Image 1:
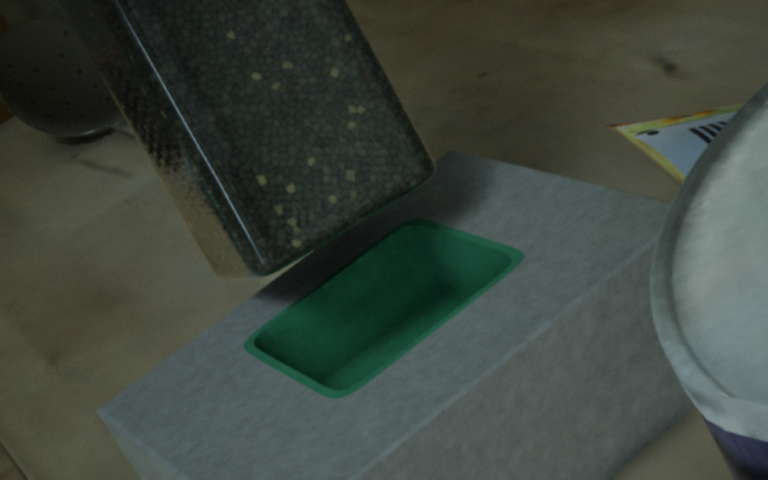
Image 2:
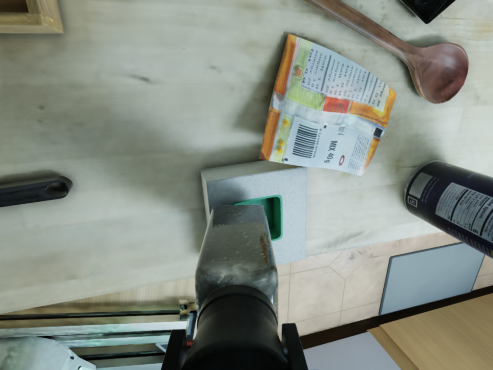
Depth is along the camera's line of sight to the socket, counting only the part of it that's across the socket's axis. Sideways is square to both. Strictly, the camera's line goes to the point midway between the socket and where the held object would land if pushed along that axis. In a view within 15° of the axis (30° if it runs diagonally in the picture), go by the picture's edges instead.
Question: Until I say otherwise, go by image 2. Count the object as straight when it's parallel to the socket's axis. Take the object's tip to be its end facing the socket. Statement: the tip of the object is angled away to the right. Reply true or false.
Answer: true
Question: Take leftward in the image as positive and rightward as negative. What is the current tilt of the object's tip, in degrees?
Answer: -12°
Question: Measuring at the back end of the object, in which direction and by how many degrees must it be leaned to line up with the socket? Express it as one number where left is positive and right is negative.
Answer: -12°
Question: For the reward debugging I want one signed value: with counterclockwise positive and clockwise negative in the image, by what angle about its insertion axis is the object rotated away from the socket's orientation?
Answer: -2°
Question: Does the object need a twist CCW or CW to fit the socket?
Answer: It needs a 2° twist CCW.
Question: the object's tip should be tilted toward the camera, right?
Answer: yes
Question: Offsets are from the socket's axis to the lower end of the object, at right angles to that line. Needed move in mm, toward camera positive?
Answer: -14.0 mm
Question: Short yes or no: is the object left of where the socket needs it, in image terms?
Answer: Yes
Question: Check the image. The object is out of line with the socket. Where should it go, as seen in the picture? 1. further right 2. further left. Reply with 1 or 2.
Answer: 1
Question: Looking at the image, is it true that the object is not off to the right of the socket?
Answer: Yes
